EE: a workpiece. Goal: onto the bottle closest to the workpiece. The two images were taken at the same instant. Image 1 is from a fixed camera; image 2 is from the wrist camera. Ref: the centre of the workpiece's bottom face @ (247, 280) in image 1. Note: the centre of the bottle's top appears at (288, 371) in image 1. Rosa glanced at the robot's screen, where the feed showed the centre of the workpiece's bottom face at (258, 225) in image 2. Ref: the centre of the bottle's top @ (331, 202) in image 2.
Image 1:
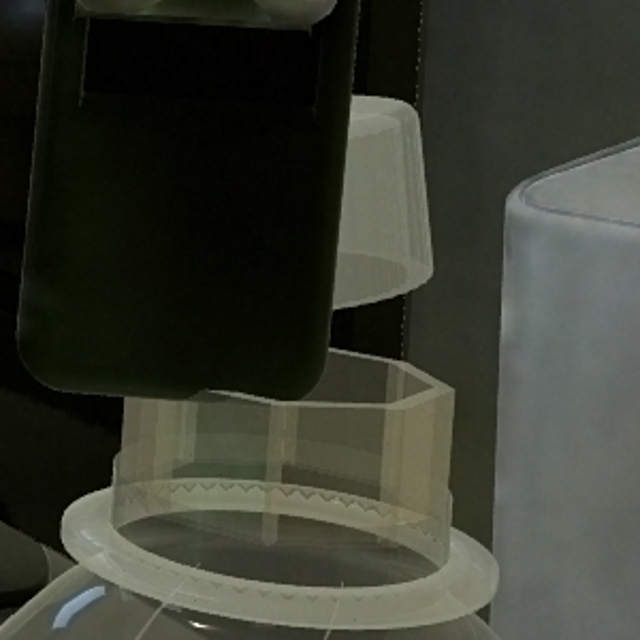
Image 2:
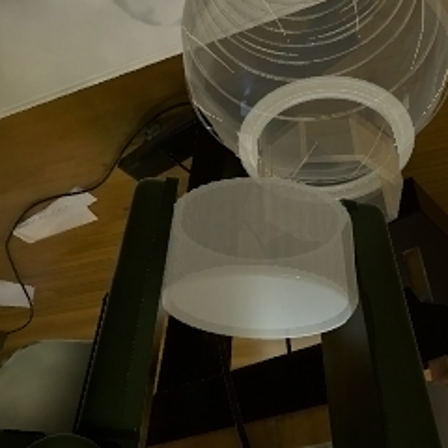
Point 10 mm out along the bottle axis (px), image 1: (297, 237)
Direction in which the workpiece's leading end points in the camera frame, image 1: [0.08, 1.00, 0.05]
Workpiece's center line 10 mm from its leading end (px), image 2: (258, 286)
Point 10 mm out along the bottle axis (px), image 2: (337, 254)
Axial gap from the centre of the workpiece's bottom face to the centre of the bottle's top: 5 mm
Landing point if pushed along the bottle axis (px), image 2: (258, 202)
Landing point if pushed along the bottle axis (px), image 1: (243, 337)
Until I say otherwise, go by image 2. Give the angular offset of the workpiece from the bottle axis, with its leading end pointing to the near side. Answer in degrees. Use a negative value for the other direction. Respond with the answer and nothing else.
8.6
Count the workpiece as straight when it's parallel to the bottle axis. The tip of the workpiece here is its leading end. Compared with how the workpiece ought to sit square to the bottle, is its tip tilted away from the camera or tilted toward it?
Toward it
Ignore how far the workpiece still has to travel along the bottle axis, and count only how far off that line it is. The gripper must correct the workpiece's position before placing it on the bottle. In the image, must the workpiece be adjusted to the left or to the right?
To the right
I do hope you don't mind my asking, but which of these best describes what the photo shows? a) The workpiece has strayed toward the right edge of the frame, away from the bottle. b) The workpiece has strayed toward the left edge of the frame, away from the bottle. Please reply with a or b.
b
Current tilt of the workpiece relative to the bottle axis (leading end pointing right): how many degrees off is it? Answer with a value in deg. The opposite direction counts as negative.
0.4
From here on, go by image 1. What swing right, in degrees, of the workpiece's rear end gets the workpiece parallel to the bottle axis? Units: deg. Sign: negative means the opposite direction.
8.2
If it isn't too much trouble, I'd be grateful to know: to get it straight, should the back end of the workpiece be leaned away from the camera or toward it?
Away
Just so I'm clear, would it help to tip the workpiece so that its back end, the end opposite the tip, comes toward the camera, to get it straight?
No
